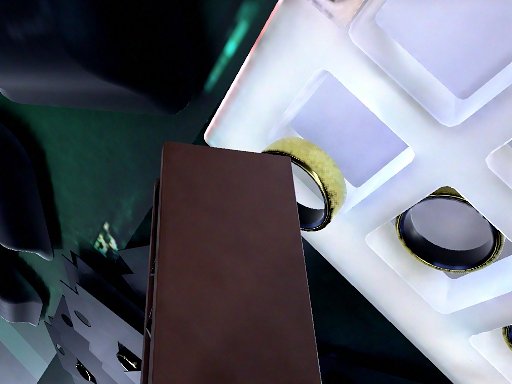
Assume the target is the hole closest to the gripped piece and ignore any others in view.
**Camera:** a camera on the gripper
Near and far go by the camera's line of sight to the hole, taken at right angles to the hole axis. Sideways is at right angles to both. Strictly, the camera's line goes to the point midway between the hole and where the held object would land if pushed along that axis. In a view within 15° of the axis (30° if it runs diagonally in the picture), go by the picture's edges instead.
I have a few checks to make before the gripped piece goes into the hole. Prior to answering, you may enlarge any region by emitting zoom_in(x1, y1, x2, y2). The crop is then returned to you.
zoom_in(140, 0, 450, 310)
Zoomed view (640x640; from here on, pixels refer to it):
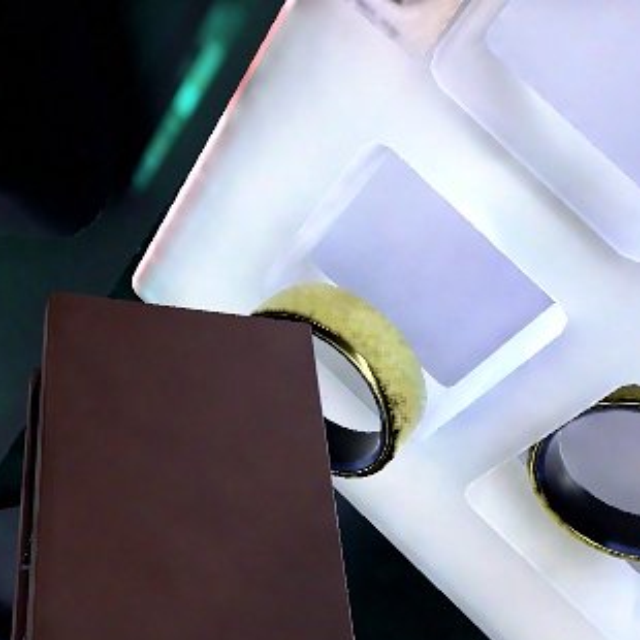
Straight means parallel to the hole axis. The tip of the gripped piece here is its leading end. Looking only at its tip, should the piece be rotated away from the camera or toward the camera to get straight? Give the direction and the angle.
Away from the camera, 9°
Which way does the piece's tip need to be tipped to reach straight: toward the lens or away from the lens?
Away from the lens, by 9°.
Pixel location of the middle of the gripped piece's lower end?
(340, 365)
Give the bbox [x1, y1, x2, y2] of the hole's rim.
[254, 134, 573, 446]
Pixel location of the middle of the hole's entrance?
(395, 306)
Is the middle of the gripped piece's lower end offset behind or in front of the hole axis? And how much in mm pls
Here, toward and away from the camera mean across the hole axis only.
behind, 9.2 mm
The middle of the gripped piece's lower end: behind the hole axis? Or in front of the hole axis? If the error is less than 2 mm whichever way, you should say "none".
behind
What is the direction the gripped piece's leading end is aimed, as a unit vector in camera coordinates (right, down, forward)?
[0.61, -0.57, 0.55]
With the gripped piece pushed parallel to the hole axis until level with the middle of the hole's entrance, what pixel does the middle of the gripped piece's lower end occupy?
(353, 352)
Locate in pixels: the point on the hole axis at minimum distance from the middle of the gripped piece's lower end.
(382, 318)
